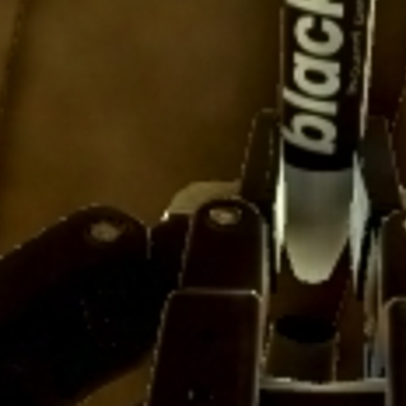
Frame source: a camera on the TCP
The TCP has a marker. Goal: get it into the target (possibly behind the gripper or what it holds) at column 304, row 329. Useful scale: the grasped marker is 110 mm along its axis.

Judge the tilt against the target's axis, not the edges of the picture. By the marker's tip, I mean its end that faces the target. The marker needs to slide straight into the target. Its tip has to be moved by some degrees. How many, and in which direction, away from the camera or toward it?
12.3 degrees, toward the camera.

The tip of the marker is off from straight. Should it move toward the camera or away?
toward

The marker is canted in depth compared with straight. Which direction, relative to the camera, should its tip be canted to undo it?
Toward the camera

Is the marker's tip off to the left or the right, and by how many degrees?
The right, 3.6°

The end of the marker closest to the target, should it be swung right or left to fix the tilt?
It should be swung left.

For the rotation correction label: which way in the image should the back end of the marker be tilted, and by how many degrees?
Right, 3.6°
